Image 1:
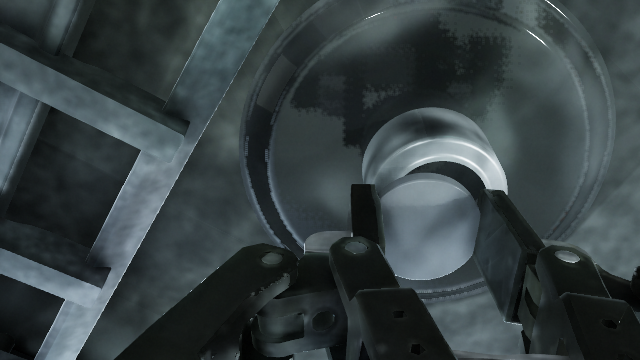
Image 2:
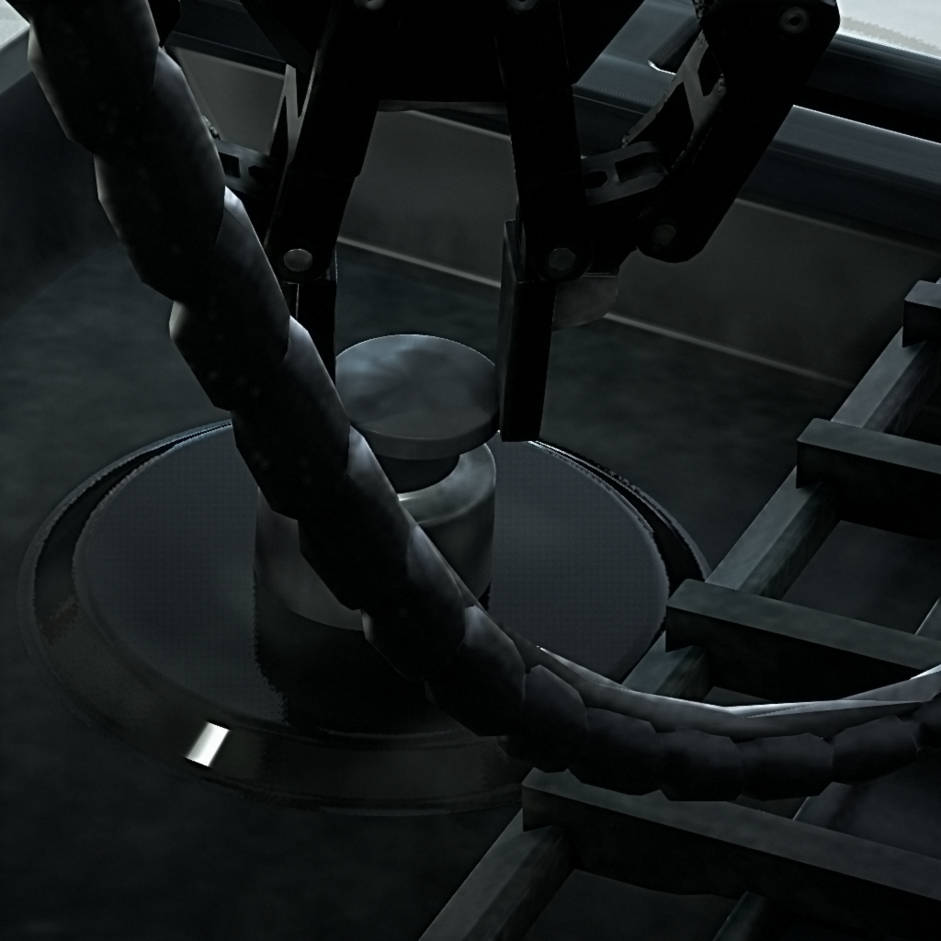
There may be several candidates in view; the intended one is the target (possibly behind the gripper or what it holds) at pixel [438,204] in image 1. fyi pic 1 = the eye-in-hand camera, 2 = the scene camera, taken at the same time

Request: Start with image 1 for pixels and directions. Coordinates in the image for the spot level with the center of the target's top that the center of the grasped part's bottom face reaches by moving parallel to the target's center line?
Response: [417, 210]

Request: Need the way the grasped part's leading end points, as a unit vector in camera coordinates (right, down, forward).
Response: [0.02, -0.42, 0.91]

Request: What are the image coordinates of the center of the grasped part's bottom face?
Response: [421, 223]

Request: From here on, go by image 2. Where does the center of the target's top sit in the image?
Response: [379, 449]

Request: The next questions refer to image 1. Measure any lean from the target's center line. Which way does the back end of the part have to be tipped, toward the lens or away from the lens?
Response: Away from the lens

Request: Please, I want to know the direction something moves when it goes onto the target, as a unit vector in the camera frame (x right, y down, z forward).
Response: [0.03, -0.47, 0.88]

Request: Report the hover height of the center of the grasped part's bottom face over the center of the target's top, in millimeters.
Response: 7.7 mm

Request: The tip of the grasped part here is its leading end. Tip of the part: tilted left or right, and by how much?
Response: Left by 1.7°

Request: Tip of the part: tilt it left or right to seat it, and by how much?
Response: Right by 1.7°

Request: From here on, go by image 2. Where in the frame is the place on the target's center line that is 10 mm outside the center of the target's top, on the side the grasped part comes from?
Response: [382, 404]

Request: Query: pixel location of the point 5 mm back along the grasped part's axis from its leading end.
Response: [414, 387]

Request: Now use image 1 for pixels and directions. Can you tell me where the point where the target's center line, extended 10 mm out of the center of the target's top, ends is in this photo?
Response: [443, 221]

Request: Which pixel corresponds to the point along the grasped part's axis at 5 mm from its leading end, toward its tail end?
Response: [423, 231]

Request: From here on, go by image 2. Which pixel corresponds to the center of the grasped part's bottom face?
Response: [413, 409]

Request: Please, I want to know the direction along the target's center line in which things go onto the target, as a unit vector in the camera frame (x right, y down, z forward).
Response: [-0.06, 0.84, 0.54]

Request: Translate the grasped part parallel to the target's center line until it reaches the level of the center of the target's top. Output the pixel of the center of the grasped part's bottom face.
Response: [411, 443]
